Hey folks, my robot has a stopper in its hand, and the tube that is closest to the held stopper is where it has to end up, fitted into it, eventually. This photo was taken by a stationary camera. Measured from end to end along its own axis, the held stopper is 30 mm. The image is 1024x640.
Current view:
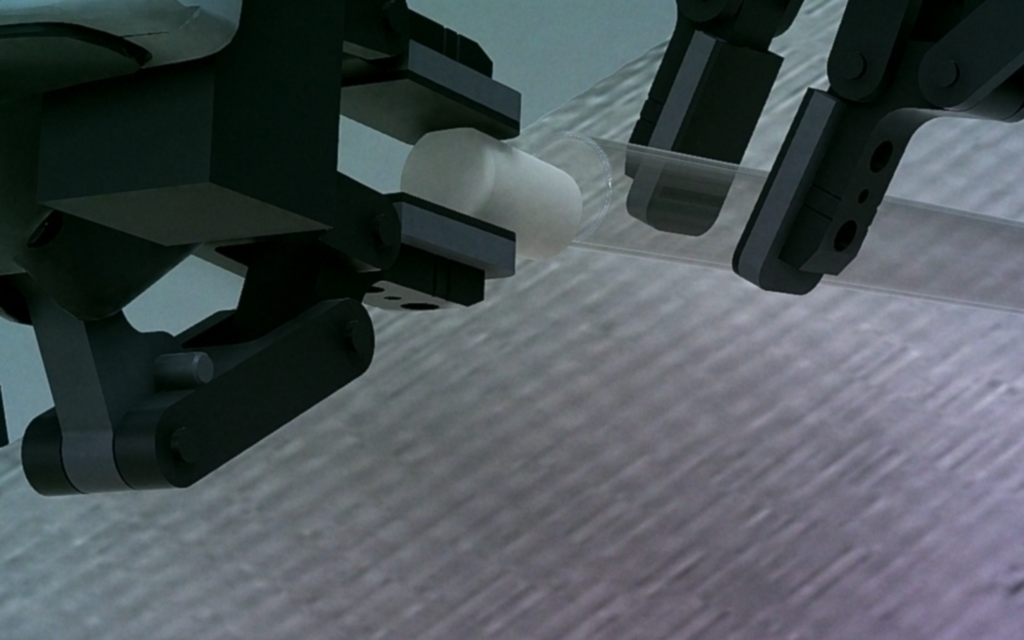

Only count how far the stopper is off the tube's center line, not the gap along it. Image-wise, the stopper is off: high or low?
Low
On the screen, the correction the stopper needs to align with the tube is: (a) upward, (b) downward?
(a) upward
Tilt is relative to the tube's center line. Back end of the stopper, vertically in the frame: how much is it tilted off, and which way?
6°, up
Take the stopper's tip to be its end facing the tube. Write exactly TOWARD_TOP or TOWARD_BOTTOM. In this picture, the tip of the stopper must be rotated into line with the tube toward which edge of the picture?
TOWARD_TOP
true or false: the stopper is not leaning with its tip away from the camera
true
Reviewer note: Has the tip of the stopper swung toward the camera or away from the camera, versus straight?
The tip has swung 2° toward the camera.
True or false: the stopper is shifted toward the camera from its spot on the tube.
True
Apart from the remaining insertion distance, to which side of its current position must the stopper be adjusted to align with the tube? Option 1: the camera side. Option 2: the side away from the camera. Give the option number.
2
